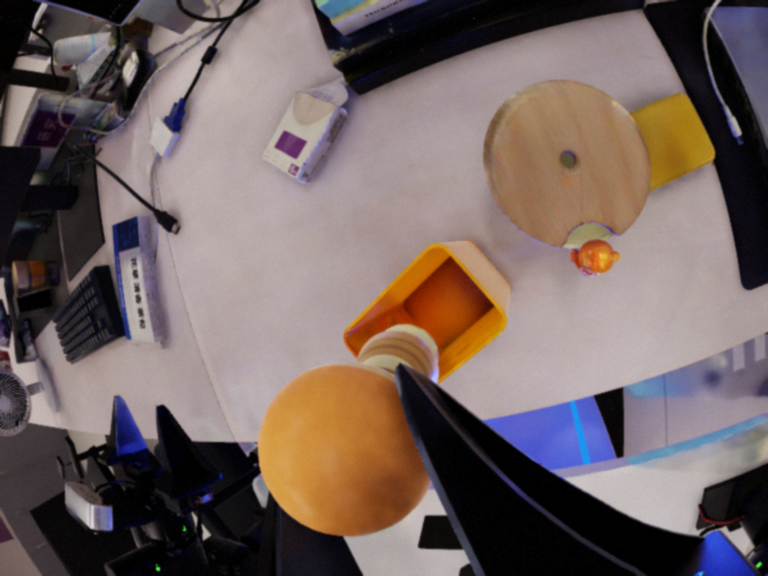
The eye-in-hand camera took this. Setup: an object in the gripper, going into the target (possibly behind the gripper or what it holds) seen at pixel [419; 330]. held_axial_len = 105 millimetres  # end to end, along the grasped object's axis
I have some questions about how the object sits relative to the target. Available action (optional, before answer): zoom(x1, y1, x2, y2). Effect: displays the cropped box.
zoom(230, 186, 620, 576)
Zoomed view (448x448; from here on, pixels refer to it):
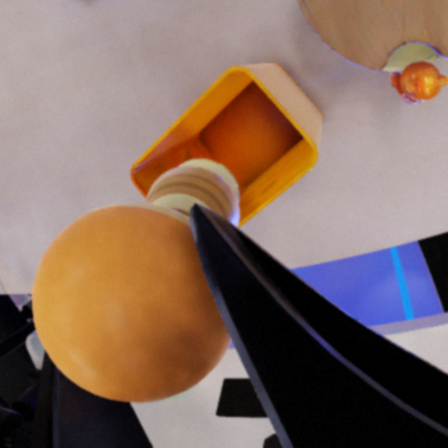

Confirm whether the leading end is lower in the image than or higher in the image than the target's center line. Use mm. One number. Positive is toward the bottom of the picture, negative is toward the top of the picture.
+2.3

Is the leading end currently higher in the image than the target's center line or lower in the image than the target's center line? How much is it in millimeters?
2.3 mm lower

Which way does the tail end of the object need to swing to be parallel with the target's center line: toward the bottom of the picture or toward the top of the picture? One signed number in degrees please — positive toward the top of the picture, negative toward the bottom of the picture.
-2

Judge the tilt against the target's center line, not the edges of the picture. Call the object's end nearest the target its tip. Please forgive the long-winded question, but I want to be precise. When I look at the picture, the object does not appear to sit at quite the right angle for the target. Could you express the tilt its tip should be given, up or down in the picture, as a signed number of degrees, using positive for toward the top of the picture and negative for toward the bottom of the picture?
+2°

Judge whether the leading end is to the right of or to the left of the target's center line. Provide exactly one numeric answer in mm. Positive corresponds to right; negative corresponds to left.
+3.3

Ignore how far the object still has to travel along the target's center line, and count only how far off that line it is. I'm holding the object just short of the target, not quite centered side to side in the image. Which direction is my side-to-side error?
Rightward.

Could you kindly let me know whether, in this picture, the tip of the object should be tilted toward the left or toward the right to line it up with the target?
The tip should be tilted toward the right.

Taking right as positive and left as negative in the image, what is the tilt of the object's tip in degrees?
-7°
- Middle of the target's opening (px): (217, 166)
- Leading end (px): (202, 194)
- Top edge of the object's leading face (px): (203, 158)
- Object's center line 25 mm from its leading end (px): (189, 215)
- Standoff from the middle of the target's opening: 34.6 mm
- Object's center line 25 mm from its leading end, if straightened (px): (180, 217)
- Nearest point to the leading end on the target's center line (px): (194, 188)
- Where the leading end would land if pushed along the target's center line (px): (224, 171)
